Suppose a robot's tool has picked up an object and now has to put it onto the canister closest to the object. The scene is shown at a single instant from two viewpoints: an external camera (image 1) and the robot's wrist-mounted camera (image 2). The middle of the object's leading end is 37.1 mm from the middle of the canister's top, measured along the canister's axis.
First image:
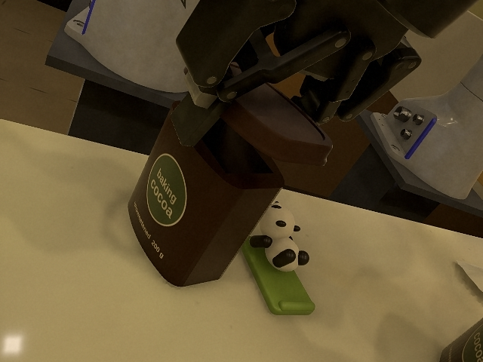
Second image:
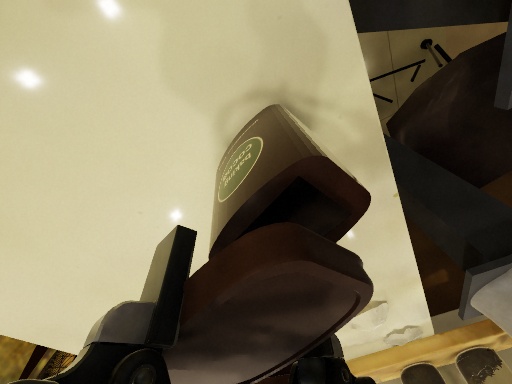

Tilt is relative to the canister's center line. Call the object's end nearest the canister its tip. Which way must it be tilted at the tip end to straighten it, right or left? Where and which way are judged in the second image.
right

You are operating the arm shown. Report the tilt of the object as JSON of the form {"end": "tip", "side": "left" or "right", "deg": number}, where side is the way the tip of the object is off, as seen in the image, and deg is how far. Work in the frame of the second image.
{"end": "tip", "side": "left", "deg": 6.0}

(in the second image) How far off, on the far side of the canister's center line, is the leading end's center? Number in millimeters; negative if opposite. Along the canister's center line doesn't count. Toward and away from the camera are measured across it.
3.4

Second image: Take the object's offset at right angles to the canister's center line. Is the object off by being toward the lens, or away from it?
Away from the lens, 3.4 mm.
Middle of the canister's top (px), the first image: [227, 142]
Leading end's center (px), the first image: [252, 114]
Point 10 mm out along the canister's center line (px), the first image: [233, 130]
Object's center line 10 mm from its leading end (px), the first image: [260, 100]
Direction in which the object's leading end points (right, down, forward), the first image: [-0.47, 0.78, 0.42]
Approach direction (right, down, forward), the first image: [-0.45, 0.73, 0.51]
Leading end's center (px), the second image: [247, 313]
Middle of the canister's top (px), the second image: [285, 234]
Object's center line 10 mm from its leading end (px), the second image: [251, 339]
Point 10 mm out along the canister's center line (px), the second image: [289, 248]
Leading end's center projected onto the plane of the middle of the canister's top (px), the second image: [242, 246]
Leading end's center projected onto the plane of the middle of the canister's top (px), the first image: [225, 161]
